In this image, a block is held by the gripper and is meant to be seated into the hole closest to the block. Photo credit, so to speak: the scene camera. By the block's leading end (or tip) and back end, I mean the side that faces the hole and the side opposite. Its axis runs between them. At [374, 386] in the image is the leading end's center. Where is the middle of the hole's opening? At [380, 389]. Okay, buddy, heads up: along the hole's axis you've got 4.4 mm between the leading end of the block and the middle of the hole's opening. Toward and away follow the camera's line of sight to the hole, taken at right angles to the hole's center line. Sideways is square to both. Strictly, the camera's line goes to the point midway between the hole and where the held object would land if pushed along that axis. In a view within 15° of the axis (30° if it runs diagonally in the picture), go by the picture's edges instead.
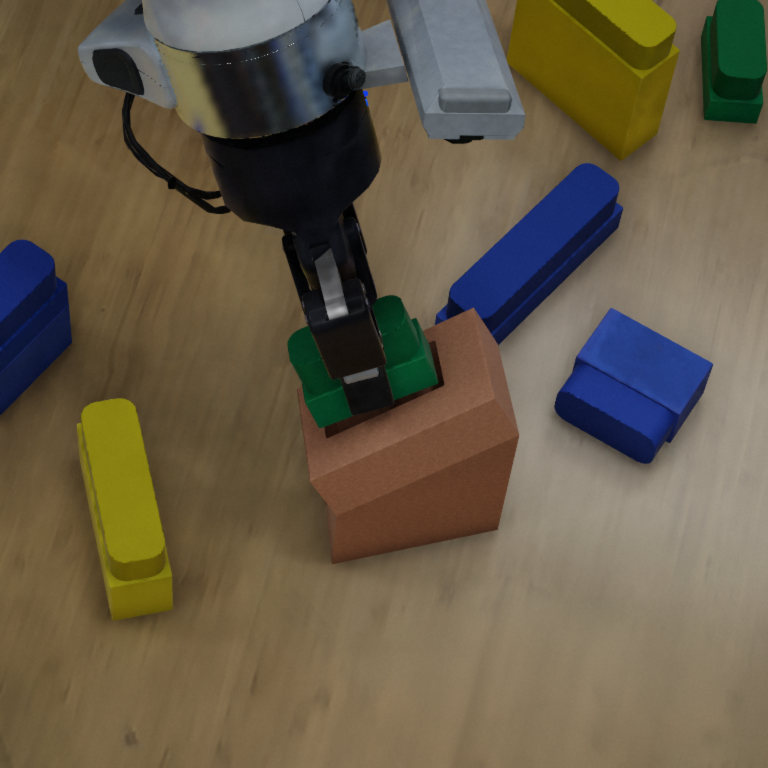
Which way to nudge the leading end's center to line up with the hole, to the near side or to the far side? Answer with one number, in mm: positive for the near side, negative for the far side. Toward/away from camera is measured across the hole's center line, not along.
-0.6
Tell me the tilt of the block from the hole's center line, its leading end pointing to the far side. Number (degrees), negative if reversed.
-1
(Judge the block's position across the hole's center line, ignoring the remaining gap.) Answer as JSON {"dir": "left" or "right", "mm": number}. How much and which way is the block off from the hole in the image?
{"dir": "left", "mm": 1.7}
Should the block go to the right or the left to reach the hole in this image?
The right
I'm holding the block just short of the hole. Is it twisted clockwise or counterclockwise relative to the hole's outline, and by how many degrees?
Counterclockwise, 2 degrees.
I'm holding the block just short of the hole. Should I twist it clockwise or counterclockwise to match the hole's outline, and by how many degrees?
Clockwise, 2 degrees.
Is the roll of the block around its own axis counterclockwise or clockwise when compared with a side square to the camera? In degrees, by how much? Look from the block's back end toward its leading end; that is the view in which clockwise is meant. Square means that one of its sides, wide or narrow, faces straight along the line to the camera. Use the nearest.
Clockwise, 10°
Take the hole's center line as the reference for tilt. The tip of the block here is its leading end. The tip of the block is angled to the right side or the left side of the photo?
It is angled to the left side.
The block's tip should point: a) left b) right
b
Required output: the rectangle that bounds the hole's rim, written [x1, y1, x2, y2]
[319, 339, 444, 438]
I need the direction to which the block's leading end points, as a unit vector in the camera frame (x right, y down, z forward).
[0.35, 0.69, 0.63]
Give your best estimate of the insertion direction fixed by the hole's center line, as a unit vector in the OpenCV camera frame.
[0.44, 0.62, 0.65]
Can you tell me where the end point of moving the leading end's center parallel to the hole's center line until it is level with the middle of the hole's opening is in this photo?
[378, 391]
